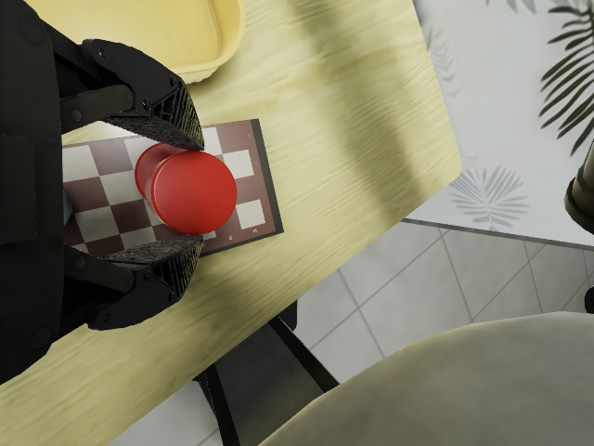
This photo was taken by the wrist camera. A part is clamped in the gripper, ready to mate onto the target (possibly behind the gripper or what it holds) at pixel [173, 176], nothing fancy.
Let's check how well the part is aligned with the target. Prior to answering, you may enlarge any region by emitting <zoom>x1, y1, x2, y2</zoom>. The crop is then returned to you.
<zoom>100, 120, 280, 300</zoom>
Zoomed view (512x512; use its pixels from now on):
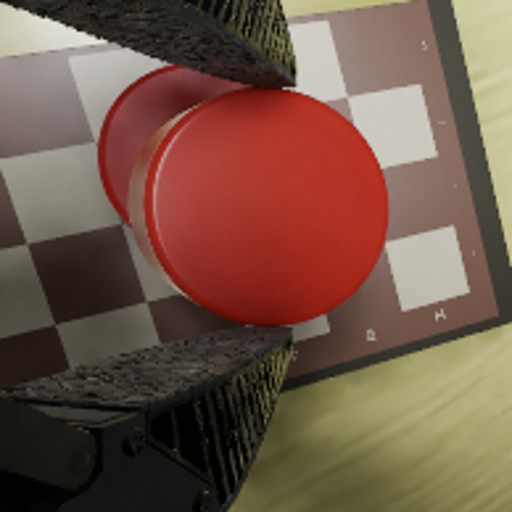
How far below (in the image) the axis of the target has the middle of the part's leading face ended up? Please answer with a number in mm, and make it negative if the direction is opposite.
12
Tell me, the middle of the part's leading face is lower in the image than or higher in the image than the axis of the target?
Lower
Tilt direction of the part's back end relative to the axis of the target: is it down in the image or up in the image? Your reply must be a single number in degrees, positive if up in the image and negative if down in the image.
0
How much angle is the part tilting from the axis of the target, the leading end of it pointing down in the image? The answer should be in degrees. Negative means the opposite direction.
0
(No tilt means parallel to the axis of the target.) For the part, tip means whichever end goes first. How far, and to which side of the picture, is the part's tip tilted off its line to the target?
8° to the left
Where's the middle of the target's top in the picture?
(208, 161)
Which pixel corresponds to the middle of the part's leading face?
(241, 206)
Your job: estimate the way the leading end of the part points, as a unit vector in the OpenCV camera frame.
[-0.54, -0.10, 0.84]
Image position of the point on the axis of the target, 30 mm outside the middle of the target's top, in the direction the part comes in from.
(213, 158)
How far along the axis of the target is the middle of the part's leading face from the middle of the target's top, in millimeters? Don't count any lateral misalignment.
Can't tell exactly when looking along the axis: about 0 to 26 mm. A look from the side would help.
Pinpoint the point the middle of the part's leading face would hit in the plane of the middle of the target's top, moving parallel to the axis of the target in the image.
(236, 205)
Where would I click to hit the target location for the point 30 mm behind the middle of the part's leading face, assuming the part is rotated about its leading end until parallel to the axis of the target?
(252, 209)
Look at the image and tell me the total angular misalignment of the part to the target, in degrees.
8°
